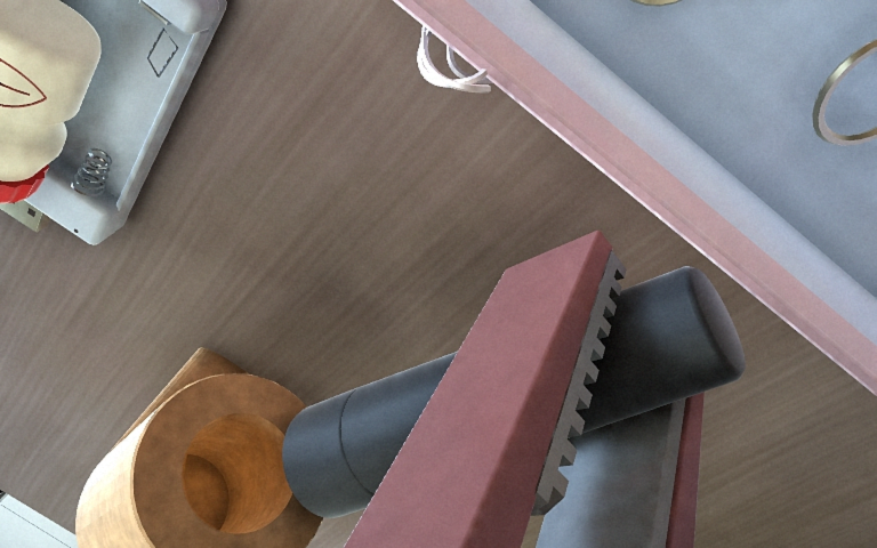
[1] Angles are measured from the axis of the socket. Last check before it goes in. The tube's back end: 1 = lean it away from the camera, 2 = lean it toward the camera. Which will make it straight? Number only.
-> 2

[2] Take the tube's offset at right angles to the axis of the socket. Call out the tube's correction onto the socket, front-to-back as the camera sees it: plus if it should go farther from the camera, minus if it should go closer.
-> -13 mm

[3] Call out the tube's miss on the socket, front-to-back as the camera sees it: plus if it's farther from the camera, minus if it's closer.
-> +13 mm

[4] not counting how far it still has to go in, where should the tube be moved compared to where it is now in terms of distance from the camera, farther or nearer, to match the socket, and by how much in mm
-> nearer, 13 mm
